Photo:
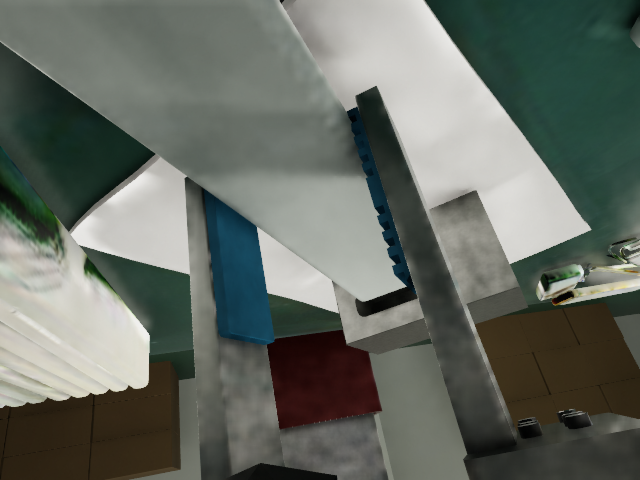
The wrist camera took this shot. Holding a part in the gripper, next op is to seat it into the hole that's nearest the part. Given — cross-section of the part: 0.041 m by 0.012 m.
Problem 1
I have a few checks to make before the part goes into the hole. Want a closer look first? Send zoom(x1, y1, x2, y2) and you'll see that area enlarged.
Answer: zoom(170, 30, 550, 410)
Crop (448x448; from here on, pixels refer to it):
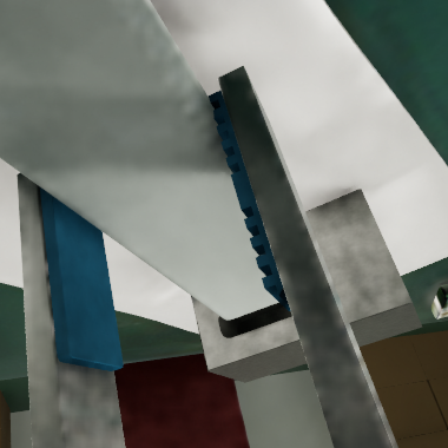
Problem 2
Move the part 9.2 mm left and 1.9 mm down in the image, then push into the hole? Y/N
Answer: No. Swing the part's tail end 4 degrees left, pivoting on its leading end. Then make that move, and push it straight in.
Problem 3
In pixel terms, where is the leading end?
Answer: [265, 292]
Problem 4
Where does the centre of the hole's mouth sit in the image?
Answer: [261, 311]
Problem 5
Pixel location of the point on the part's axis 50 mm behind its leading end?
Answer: [220, 245]
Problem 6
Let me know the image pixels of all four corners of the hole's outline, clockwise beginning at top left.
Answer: [216, 313], [302, 281], [311, 309], [222, 340]
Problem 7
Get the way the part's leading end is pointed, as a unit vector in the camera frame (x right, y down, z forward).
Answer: [0.43, 0.37, 0.82]
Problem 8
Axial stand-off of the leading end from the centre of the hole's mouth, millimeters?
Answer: 21.0 mm
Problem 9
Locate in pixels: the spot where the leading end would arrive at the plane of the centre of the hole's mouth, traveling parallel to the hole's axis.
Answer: [281, 304]
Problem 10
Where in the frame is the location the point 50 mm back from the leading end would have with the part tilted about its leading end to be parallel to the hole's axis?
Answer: [211, 251]
